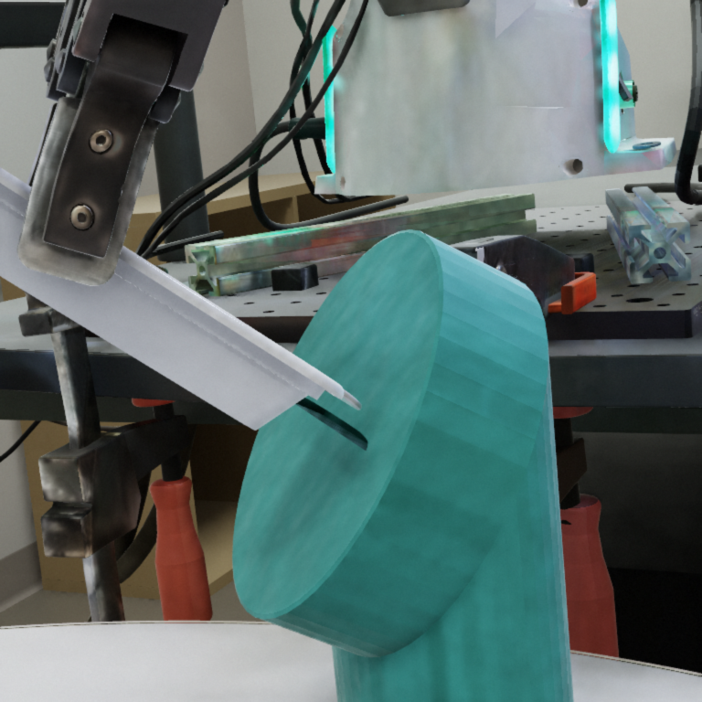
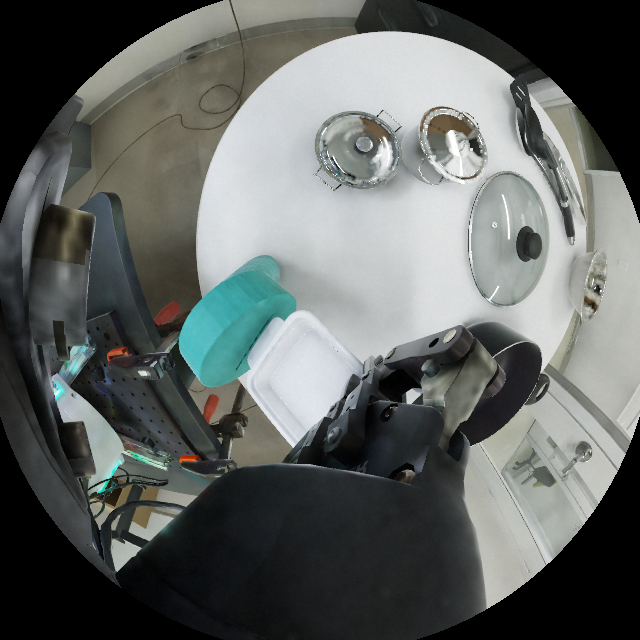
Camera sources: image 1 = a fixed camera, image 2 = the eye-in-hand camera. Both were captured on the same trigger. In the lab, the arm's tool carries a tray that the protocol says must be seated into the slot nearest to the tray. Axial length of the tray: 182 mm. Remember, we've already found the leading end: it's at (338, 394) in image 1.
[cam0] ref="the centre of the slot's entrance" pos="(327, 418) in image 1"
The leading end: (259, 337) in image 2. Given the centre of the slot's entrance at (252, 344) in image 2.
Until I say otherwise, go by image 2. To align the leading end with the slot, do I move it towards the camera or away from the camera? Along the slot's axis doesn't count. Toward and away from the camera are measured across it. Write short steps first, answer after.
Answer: Image 2: leading end at (259, 337), slot at (252, 344)
Image 1: leading end at (338, 394), slot at (327, 418)
Let g be the gap along the axis, d the offset away from image 2's camera, and s the offset to the right in image 2
s ≈ 10.0 mm
In image 2 it looks -0.2 mm out along the axis: 0.94 g + 0.35 d - 0.01 s = -0.2
In image 1 it looks -7.2 mm across the axis (down is positive): 0.81 d + 0.59 s = -7.2
Solving: g = 5.9 mm, d = -16.2 mm
Final answer: Away

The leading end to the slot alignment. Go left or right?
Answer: Left

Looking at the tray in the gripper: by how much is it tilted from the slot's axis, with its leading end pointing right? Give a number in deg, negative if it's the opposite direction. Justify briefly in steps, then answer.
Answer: Leading end at (259, 337)
50 mm back along its center line: (294, 379)
If it were straight, that would be at (299, 377)
The difference has a component of 4.9 px left
At about 1.2 px/mm, that's 4.9 / 1.2 = 4.1 mm
Its rear end leans asin(4.1 / 50) = 5° that way, so its leading end points right
Final answer: 5

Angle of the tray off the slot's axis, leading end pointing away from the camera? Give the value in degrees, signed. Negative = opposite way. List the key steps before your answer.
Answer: If it were straight, the tray would be seen about 69° from end-on
It's seen about 63° from end-on
Its rear end leans 69 - 63 = 6° towards the camera, so its leading end points away from the camera
Final answer: 6

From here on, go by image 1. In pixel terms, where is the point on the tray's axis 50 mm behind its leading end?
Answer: (189, 300)

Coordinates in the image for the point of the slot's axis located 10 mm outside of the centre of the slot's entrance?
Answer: (297, 405)

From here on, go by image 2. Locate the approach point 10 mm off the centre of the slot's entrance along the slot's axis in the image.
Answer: (258, 352)

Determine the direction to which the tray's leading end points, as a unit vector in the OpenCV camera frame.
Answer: [-0.66, -0.66, 0.35]

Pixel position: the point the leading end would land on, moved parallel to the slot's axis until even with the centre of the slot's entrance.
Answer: (255, 332)

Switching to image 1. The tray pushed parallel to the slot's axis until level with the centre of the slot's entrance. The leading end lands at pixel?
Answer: (356, 402)

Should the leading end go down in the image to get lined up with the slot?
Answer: Yes

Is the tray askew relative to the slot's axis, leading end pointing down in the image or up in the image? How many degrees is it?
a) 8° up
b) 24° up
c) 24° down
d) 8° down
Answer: d

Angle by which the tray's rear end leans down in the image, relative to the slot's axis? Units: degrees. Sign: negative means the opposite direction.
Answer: -8
